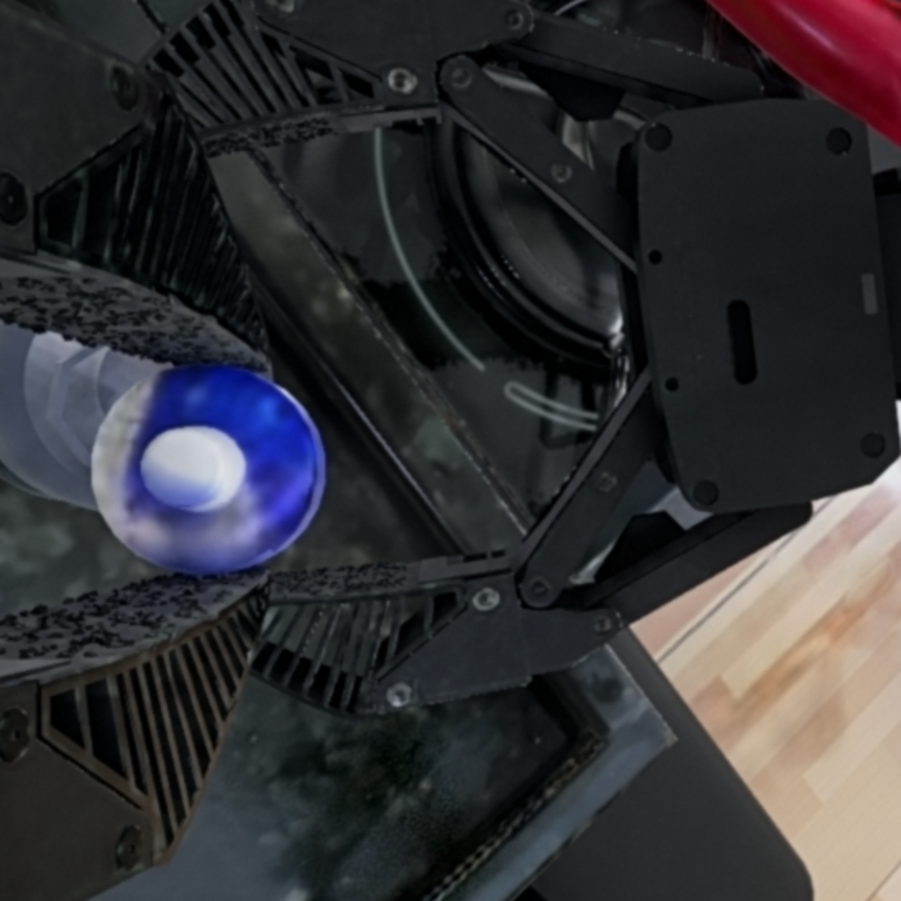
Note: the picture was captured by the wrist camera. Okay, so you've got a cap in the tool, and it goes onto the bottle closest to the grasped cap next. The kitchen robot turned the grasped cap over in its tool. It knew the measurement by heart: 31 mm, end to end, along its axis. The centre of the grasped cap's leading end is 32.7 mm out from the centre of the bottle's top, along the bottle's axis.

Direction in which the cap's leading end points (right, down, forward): [-0.21, 0.01, 0.98]
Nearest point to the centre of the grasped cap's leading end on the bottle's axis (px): (163, 408)

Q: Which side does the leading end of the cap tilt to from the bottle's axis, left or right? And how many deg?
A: 19° right
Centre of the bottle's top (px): (133, 403)
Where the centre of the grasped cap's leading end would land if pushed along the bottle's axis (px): (185, 457)
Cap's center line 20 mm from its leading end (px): (197, 468)

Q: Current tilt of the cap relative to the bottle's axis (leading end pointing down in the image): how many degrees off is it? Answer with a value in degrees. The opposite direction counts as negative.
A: +5

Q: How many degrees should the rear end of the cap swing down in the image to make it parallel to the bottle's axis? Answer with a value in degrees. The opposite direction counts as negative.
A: +5

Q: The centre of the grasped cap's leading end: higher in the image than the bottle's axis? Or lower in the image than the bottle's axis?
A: Lower

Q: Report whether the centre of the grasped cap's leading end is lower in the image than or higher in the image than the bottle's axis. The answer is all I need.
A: Lower
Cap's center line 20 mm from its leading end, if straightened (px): (250, 478)

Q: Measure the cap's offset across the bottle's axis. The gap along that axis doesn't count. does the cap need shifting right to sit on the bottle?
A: no

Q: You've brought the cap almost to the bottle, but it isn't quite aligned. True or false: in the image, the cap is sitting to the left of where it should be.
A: False
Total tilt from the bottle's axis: 20°
